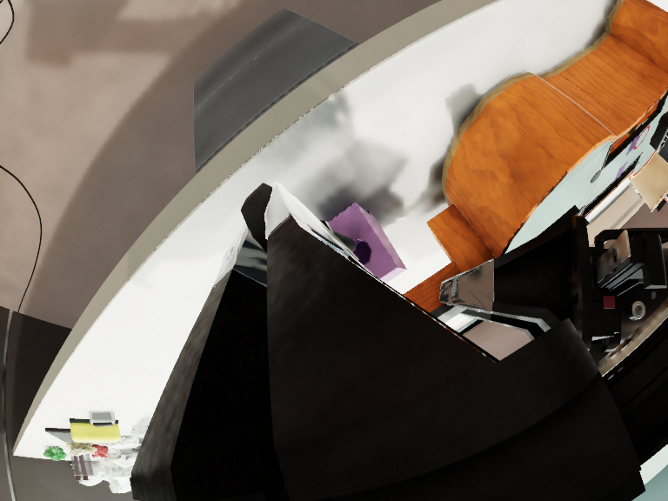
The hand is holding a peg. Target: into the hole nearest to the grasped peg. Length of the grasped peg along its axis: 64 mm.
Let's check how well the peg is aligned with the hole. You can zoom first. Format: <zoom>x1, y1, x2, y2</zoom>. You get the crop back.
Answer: <zoom>290, 180, 390, 280</zoom>
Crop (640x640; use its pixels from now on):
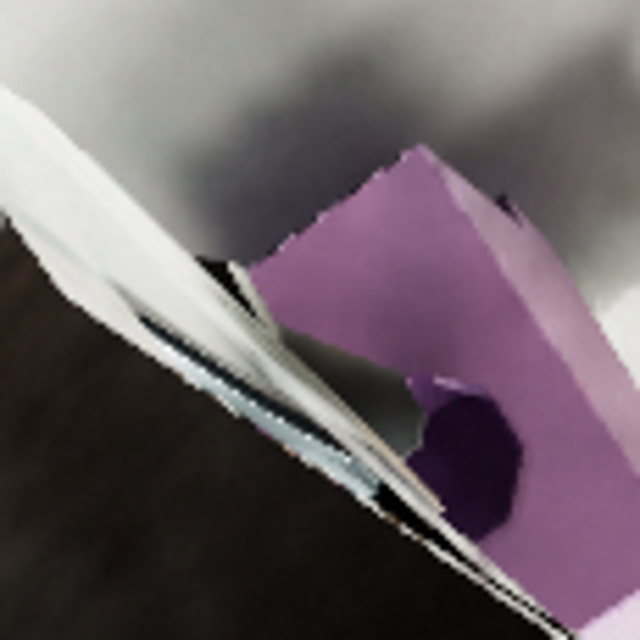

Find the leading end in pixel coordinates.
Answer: (393, 426)

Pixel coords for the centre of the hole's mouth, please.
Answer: (433, 466)

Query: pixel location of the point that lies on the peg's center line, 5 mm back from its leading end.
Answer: (364, 417)

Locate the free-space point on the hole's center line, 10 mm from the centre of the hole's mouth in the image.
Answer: (390, 455)

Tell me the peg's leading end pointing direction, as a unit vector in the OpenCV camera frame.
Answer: [0.45, 0.12, 0.89]

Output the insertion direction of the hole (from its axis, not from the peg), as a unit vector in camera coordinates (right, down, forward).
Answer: [0.36, 0.08, 0.93]

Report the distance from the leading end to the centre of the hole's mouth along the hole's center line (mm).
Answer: 2

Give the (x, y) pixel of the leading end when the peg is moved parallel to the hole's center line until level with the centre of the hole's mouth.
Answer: (402, 429)

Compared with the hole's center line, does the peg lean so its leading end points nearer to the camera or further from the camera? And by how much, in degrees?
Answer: 6.1 deg nearer

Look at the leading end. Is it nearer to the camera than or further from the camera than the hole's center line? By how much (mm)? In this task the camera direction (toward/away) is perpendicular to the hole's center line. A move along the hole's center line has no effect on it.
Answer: 3 mm further

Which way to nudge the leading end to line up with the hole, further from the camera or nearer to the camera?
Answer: Nearer

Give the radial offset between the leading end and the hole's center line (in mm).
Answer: 4
